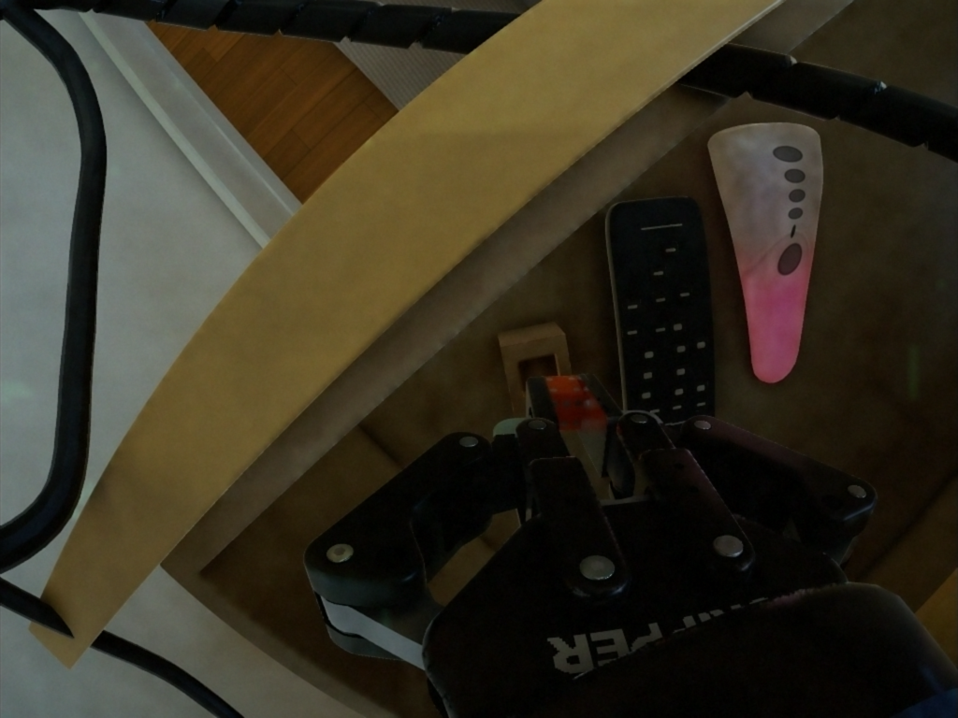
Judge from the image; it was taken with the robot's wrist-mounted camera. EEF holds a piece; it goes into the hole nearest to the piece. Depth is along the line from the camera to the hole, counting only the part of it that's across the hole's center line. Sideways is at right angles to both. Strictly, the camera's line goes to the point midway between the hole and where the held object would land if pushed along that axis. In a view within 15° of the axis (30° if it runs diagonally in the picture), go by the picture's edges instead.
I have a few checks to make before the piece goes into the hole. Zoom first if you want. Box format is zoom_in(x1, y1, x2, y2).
zoom_in(500, 310, 620, 430)
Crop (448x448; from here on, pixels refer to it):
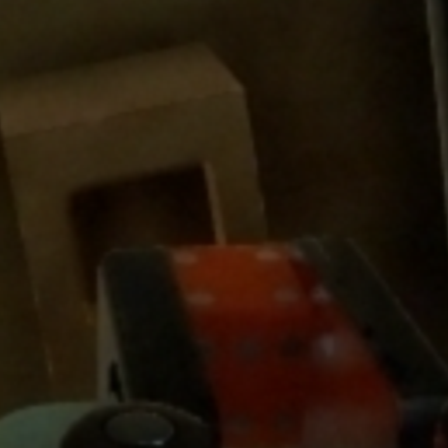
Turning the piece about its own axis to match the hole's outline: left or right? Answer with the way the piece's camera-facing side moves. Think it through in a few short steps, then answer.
Across its leading end, its midline runs from (141, 311) to (287, 305)
Matched to the hole, that would run from (141, 324) to (287, 293)
So it's rolled about 11° right
Final answer: left
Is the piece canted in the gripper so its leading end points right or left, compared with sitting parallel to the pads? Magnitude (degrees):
0°
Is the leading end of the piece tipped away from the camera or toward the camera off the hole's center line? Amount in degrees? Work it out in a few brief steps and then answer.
If it were straight, the piece would be seen about 21° from end-on
It's seen about 31° from end-on
Its rear end leans 31 - 21 = 10° away from the camera, so its leading end points toward the camera
Final answer: toward, 10°
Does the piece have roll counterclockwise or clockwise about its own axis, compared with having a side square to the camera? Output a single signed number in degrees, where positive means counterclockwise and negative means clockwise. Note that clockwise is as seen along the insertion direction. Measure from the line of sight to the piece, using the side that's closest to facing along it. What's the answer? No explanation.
-22
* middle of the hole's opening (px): (149, 245)
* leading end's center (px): (215, 308)
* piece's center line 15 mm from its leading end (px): (244, 385)
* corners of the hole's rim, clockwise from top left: (61, 188), (211, 157), (235, 301), (88, 331)
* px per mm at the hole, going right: 8.6
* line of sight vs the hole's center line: 19°
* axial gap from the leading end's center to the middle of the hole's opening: 26.6 mm
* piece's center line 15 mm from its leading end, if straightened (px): (241, 361)
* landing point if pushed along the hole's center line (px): (177, 233)
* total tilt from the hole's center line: 10°
